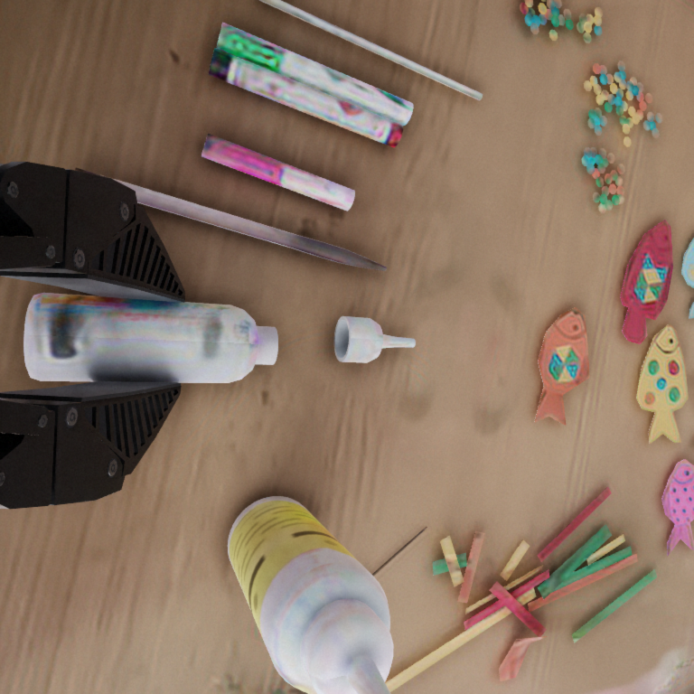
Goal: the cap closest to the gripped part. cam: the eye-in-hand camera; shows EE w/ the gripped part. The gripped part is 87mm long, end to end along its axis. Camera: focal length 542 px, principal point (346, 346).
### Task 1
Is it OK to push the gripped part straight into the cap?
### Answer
No. Shift the gripped part 4.4 mm up in the image and 2.0 mm away from the camera. Then slide it straight in.
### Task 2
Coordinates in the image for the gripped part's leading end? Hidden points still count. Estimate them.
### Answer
(273, 345)
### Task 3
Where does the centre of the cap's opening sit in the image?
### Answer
(341, 338)
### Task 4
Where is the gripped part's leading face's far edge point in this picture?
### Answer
(268, 345)
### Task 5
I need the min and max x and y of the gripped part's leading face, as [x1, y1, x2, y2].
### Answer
[268, 326, 278, 364]
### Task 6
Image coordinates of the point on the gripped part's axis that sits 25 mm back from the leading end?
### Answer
(210, 343)
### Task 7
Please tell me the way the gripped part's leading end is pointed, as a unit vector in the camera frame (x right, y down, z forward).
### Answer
[0.92, 0.04, 0.38]
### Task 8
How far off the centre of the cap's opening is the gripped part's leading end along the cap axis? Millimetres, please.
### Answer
30.5 mm
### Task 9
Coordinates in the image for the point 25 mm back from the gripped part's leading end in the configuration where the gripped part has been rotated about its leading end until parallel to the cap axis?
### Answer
(210, 342)
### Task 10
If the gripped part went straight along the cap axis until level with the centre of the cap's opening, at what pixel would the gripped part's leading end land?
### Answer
(342, 349)
